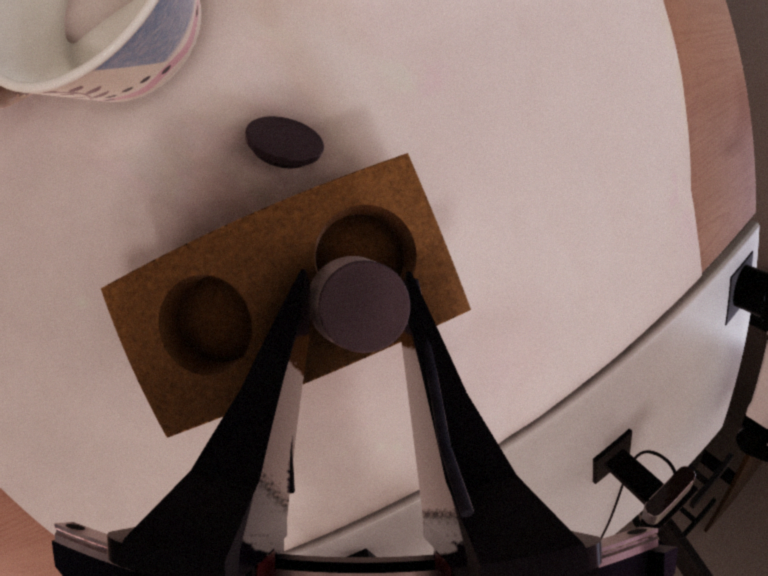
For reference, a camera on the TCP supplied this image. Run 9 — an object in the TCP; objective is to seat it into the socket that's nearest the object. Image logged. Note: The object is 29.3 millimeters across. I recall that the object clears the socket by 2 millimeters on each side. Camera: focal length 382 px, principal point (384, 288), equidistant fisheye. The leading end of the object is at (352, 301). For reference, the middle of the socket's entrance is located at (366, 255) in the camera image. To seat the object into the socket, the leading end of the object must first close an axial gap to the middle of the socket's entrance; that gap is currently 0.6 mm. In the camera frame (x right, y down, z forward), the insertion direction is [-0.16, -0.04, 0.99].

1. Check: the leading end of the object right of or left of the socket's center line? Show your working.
Leading end at (352, 301), socket at (366, 255)
Gap along the axis ≈ 0.6 mm
Pushed straight in, it lands at (352, 301)
Its miss has a component of 13.5 px left
Scale that way ≈ 3.1 px/mm
Offset = 13.5 / 3.1 = 4.4 mm
So: left

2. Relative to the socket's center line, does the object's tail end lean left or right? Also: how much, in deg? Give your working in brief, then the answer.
Leading end at (352, 301)
30 mm back along its center line: (362, 306)
If it were straight, that would be at (362, 310)
The difference has a component of 0.6 px right
At about 4.11 px/mm, that's 0.6 / 4.11 = 0.1 mm
Its tail end leans asin(0.1 / 30) = 0° that way
So: 0°

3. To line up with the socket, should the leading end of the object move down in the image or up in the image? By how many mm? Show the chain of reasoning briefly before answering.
Leading end at (352, 301), socket at (366, 255)
Gap along the axis ≈ 0.6 mm
Pushed straight in, it lands at (352, 301)
Its miss has a component of 45.9 px down in the image
Scale that way ≈ 3.11 px/mm
Offset = 45.9 / 3.11 = 14.8 mm
So: up, 14.8 mm

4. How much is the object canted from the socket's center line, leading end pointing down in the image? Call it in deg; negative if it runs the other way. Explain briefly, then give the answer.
Leading end at (352, 301)
30 mm back along its center line: (362, 306)
If it were straight, that would be at (362, 310)
The difference has a component of 4.4 px up in the image
At about 4.11 px/mm, that's 4.4 / 4.11 = 1.1 mm
Its tail end leans asin(1.1 / 30) = 2° that way, so its leading end points down in the image
So: +2

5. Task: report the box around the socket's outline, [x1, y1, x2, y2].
[314, 204, 416, 307]

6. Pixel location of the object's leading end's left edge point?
(307, 302)

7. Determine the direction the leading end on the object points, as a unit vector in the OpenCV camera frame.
[-0.16, 0.00, 0.99]

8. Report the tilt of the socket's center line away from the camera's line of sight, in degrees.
7°
